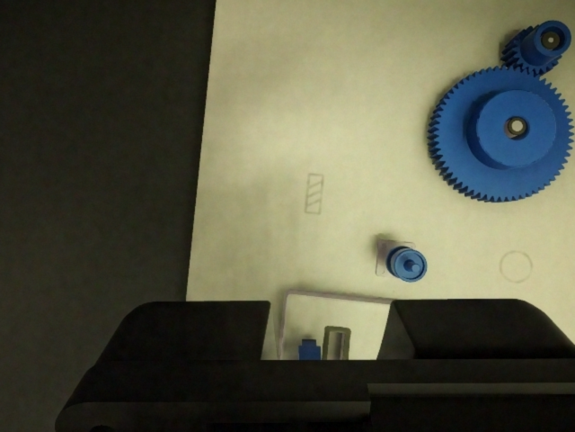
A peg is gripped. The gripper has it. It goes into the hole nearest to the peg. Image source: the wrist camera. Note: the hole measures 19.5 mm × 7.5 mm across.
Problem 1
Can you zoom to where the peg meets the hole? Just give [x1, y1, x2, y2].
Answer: [260, 300, 380, 420]
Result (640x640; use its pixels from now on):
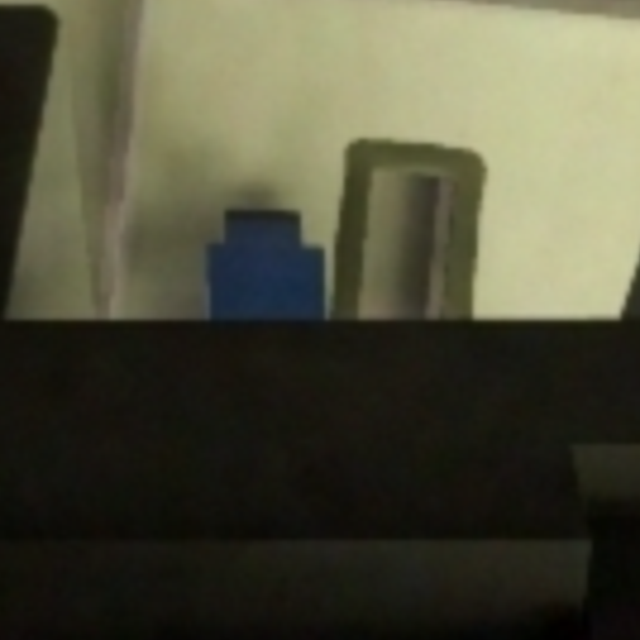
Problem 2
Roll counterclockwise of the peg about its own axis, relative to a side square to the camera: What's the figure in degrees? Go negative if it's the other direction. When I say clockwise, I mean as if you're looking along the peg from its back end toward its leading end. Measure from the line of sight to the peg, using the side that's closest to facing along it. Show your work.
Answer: Across its leading end, its midline runs from (222, 310) to (298, 312)
Square to the camera, that would run from (222, 313) to (298, 310)
So it's rolled about 4° clockwise
Final answer: -4
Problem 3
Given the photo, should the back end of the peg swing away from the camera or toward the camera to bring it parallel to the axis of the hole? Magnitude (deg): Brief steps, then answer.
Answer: Leading end at (260, 311)
10 mm back along its center line: (263, 370)
If it were straight, that would be at (261, 358)
The difference has a component of 13.1 px away from the camera
At about 12.34 px/mm, that's 13.1 / 12.34 = 1.1 mm
Its back end leans asin(1.1 / 10) = 6° that way, so its leading end points toward the camera
Final answer: Toward, 6°
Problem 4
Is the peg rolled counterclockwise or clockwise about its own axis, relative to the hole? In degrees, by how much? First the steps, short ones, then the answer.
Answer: Across its leading end, its midline runs from (222, 310) to (298, 312)
Matched to the hole, that would run from (222, 307) to (297, 315)
So it's rolled about 5° counterclockwise
Final answer: Counterclockwise, 5°
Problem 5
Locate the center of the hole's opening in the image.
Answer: (403, 283)
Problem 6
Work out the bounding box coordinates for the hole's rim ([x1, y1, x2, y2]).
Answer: [350, 167, 457, 399]
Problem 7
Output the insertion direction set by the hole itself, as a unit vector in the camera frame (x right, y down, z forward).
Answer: [0.05, 0.02, 1.00]
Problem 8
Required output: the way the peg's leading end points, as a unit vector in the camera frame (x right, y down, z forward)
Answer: [0.03, -0.09, 1.00]
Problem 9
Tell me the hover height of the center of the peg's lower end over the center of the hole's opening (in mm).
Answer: 1.2 mm
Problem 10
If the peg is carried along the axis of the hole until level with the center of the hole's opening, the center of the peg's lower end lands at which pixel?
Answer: (260, 306)
